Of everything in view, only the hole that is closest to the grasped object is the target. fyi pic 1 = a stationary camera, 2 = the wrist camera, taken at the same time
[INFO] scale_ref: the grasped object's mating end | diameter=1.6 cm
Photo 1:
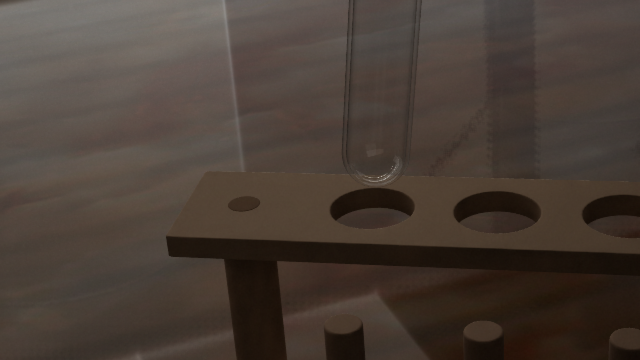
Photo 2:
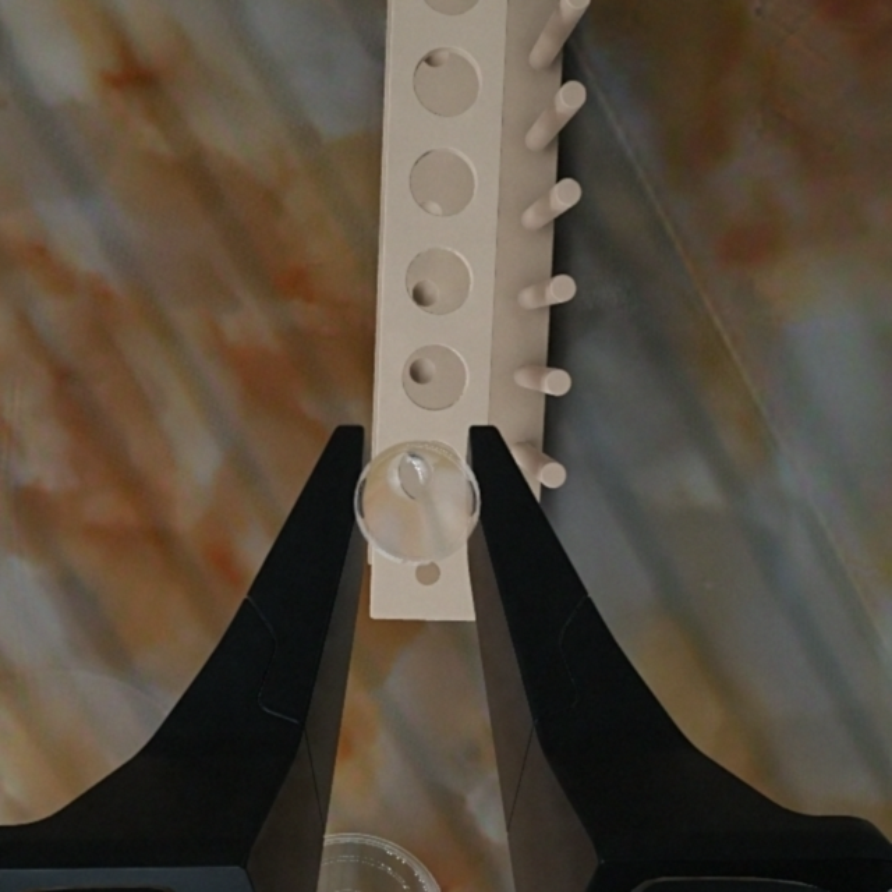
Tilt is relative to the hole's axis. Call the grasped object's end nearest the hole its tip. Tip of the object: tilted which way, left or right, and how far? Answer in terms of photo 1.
6° to the left

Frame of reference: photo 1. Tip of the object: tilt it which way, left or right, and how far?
6° to the right

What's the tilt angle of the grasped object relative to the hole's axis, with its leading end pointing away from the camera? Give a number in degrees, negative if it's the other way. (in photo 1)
-1

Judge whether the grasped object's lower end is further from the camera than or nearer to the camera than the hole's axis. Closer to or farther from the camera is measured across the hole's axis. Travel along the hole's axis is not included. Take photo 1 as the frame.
Further

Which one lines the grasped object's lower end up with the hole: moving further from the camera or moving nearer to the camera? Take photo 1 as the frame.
Nearer
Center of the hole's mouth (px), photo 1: (372, 207)
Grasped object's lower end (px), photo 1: (374, 184)
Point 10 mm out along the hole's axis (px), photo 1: (370, 169)
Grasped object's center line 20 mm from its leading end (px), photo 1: (378, 105)
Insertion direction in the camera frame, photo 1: [0.07, 0.89, 0.45]
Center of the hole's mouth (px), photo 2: (431, 472)
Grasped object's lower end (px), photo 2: (410, 474)
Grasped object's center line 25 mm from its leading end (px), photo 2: (410, 476)
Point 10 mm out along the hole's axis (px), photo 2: (433, 476)
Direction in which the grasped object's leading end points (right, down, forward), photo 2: [-0.04, 0.01, 1.00]
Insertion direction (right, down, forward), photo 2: [-0.07, -0.10, 0.99]
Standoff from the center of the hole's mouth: 3 mm
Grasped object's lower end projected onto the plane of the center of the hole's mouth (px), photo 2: (410, 473)
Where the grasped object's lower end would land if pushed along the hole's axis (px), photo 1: (374, 194)

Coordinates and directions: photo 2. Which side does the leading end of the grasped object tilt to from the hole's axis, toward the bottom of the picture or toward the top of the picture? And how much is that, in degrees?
6° down

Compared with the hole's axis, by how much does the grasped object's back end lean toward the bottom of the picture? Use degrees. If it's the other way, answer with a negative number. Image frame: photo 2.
-6
